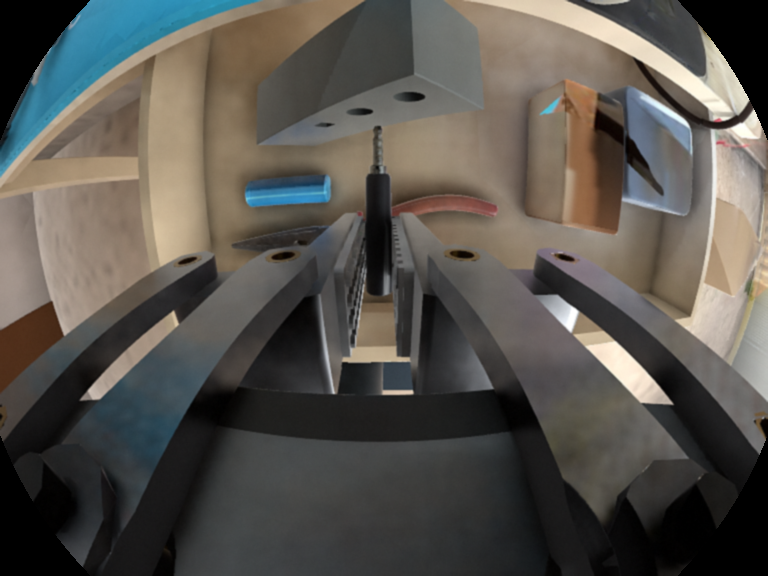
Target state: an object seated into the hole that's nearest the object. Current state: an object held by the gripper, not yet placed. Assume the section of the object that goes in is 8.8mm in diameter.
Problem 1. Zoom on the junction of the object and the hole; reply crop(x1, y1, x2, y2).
crop(310, 90, 440, 220)
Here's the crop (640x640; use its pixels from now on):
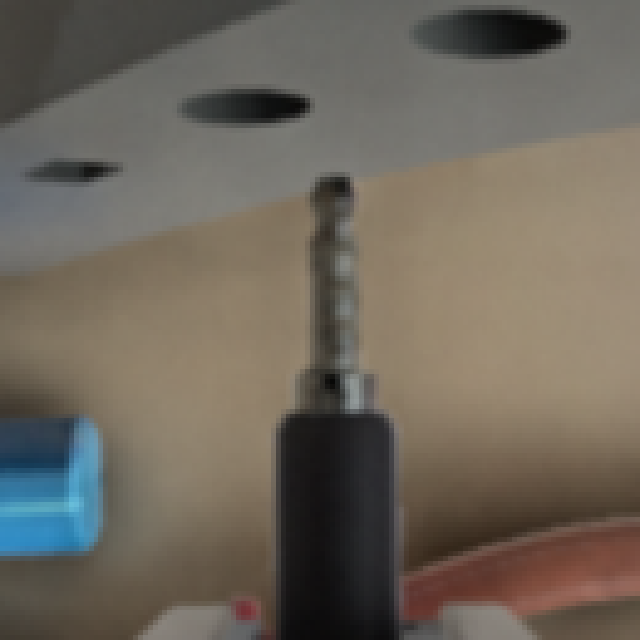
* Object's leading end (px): (333, 175)
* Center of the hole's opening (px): (245, 108)
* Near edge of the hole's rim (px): (242, 89)
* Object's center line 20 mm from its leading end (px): (335, 450)
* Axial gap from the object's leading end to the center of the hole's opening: 5.8 mm
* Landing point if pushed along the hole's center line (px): (332, 99)
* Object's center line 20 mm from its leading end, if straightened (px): (337, 450)
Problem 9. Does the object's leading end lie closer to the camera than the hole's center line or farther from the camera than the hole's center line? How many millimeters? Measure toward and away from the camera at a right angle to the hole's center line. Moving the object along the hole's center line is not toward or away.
1.8 mm closer
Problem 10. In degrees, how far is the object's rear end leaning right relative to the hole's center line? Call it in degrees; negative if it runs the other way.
0
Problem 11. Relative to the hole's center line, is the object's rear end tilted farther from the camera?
Yes
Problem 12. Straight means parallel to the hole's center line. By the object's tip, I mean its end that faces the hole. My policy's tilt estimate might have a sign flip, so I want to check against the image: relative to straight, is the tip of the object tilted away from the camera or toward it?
The tip is tilted toward the camera.
